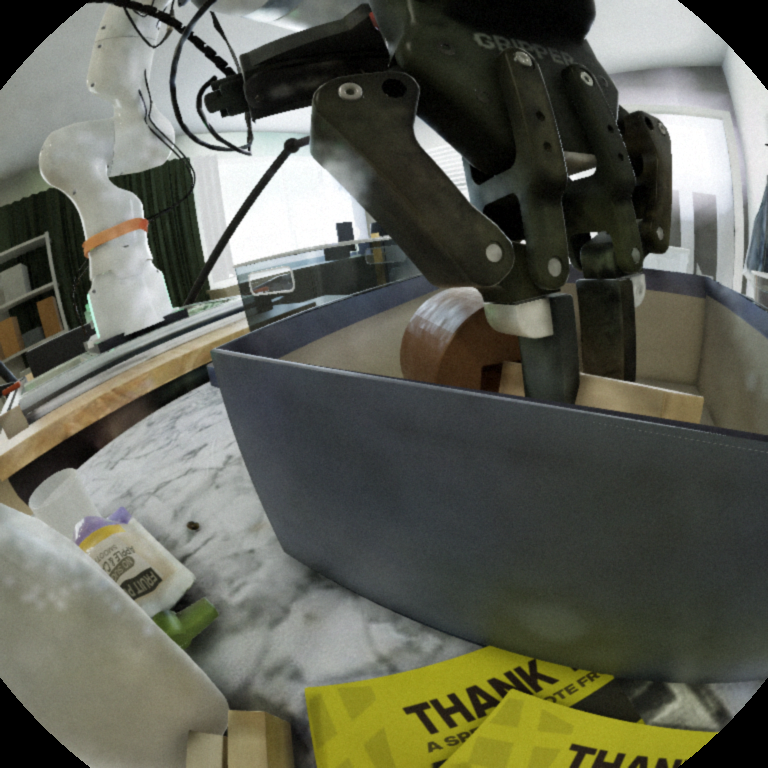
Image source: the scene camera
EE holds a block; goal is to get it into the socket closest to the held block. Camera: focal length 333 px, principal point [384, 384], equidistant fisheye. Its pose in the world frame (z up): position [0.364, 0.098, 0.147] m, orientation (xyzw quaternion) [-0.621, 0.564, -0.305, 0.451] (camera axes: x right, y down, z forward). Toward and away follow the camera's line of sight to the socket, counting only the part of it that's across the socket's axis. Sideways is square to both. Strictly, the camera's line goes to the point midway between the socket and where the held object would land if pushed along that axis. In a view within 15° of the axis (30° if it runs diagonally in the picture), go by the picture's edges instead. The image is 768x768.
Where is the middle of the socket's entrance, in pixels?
[506, 379]
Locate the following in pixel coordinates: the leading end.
[524, 381]
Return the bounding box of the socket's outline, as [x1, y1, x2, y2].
[479, 358, 532, 402]
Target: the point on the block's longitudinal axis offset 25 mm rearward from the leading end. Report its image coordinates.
[562, 390]
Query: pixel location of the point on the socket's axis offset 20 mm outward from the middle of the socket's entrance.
[535, 397]
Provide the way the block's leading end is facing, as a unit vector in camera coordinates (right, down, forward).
[-0.19, -0.15, 0.97]
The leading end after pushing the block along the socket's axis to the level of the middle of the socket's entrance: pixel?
[516, 376]
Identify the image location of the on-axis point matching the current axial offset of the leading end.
[514, 384]
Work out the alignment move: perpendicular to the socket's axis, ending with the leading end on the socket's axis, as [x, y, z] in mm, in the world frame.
[-2.3, 4.9, -0.3]
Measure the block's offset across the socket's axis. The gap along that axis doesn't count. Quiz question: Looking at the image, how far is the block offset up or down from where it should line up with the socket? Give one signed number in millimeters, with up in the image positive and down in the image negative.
+3.5 mm
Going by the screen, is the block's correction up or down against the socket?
The correction is down on the screen.
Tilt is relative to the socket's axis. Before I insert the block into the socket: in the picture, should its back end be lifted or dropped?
Dropped
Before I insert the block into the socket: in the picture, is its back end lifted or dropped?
Lifted
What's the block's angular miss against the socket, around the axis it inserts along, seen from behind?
13 degrees clockwise
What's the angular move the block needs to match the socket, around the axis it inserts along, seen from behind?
13 degrees counterclockwise
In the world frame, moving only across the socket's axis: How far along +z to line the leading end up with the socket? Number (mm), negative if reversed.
-0.3
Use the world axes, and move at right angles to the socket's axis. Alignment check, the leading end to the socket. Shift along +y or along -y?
+y
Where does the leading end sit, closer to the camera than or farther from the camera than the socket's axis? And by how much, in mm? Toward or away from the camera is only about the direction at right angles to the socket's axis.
4.1 mm farther
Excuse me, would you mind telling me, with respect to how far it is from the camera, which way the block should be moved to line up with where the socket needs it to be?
Nearer the camera
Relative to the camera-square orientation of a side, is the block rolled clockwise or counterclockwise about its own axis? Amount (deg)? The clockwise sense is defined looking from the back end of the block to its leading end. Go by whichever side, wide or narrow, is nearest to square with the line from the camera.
6 degrees counterclockwise
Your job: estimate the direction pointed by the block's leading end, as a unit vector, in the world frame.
[0.89, 0.39, -0.24]
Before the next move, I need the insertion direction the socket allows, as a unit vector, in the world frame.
[0.90, 0.43, 0.00]
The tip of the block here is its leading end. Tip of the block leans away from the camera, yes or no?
Yes
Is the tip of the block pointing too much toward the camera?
No
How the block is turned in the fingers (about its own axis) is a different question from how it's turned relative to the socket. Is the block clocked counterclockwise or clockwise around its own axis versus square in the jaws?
clockwise
